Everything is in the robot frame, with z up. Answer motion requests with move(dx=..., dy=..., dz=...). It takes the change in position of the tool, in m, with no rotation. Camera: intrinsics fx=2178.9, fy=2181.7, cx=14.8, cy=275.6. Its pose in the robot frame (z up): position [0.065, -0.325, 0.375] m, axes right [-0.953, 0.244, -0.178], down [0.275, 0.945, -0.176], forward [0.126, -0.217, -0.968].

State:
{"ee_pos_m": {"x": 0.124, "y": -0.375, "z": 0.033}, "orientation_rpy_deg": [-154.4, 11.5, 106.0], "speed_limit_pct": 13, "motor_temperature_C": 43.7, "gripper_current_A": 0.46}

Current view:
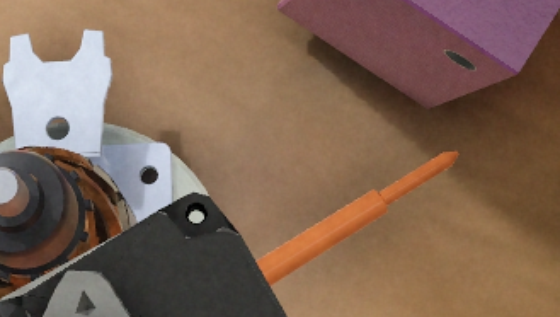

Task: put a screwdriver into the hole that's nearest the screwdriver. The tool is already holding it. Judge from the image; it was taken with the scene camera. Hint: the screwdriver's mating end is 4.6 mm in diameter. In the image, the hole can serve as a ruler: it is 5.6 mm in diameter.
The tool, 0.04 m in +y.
move(dx=0.000, dy=0.040, dz=0.000)
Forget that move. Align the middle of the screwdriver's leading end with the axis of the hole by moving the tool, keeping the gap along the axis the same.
move(dx=0.005, dy=-0.005, dz=0.003)
